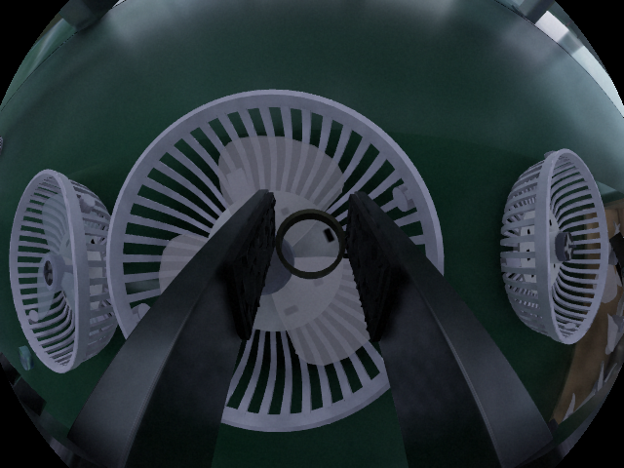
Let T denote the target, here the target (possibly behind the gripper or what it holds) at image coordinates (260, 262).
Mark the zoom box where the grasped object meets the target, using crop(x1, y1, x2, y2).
crop(150, 120, 420, 390)
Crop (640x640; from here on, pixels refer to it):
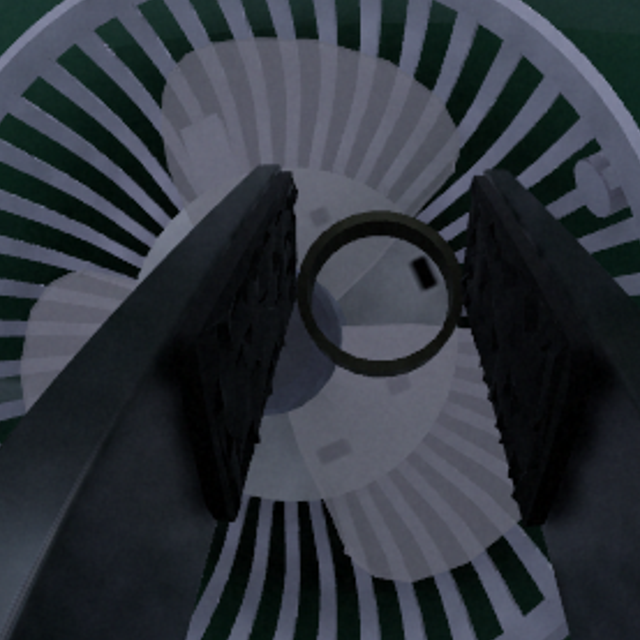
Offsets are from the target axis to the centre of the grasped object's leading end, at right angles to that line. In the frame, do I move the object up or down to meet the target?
down
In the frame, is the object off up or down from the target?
up
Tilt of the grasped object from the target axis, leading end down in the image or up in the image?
down
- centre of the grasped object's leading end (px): (380, 299)
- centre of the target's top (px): (260, 338)
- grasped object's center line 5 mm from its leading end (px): (380, 291)
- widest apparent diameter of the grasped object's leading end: 157 px
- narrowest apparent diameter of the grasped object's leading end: 150 px
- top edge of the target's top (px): (261, 262)
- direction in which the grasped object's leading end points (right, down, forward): [-0.02, 0.31, 0.95]
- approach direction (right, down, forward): [-0.02, 0.09, 1.00]
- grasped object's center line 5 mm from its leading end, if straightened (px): (380, 298)
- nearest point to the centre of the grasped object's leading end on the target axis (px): (256, 339)
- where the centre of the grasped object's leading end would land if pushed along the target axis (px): (379, 300)
